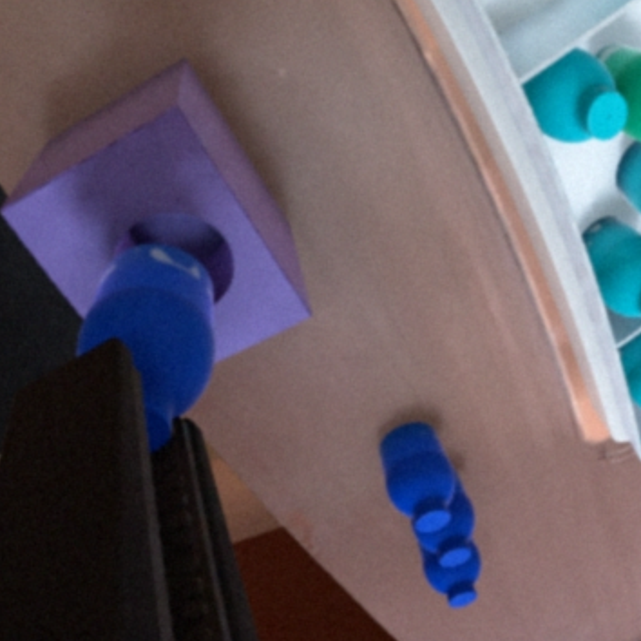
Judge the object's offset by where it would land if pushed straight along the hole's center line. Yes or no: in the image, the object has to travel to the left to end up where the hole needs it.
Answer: No

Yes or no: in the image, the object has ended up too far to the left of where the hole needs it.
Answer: Yes

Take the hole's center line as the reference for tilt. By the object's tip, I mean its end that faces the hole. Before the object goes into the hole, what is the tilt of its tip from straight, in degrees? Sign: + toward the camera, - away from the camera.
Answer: +3°

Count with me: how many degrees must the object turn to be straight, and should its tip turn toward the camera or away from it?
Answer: 3 degrees, away from the camera.
